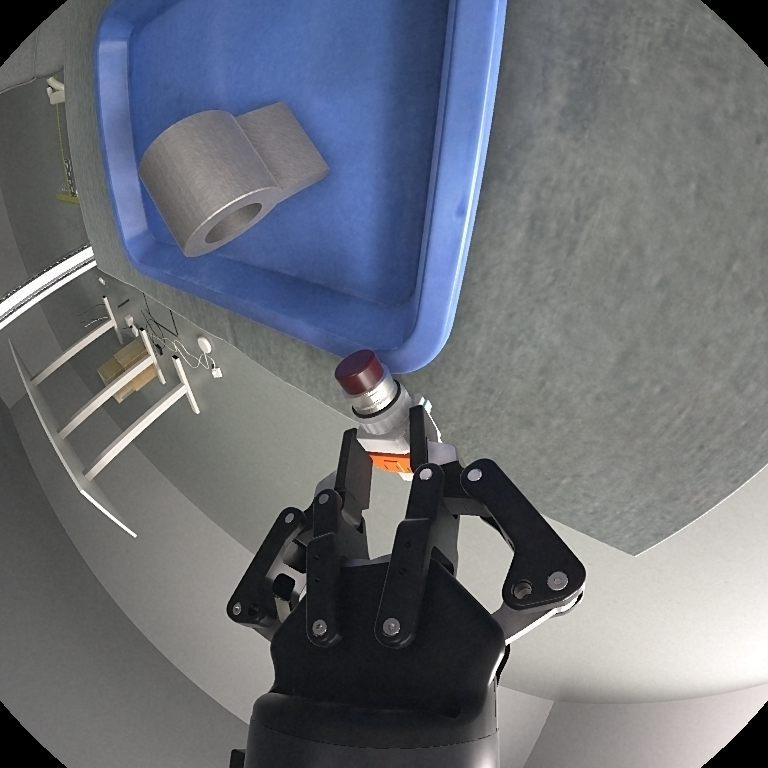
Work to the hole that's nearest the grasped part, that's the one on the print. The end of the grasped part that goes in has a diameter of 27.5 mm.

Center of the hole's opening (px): (233,223)
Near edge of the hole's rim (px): (227,215)
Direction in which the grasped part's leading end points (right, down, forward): [-0.46, -0.73, -0.51]
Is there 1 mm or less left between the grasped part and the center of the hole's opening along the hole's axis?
No
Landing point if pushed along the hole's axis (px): (253,208)
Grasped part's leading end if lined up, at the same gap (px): (332,374)
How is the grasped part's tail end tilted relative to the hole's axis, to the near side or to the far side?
Far side
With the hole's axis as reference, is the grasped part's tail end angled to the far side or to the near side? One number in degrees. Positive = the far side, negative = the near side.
11
